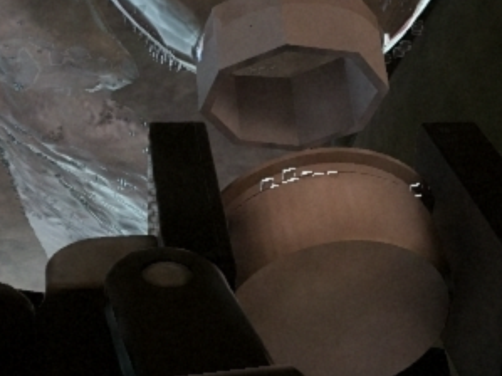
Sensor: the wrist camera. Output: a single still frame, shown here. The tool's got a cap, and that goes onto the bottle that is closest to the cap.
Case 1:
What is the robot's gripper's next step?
Swing the cap's rear end 7 degrees left and 15 degrees away from the camera, pivoting on its leading end. Move the cap 0.8 mm away from the camera. Then push it straight on.
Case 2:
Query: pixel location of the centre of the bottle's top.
[292, 100]
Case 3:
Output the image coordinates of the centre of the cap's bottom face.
[313, 237]
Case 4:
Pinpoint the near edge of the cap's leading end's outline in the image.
[298, 147]
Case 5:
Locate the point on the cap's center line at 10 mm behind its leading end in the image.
[331, 298]
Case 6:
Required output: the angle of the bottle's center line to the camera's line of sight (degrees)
55
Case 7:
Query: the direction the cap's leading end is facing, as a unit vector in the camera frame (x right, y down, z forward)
[-0.06, -0.62, 0.79]
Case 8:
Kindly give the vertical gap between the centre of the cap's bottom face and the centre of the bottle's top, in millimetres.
21.3
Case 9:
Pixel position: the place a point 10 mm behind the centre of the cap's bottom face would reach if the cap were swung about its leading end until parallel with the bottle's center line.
[323, 311]
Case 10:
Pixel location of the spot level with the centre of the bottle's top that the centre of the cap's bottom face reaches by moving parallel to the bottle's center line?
[295, 97]
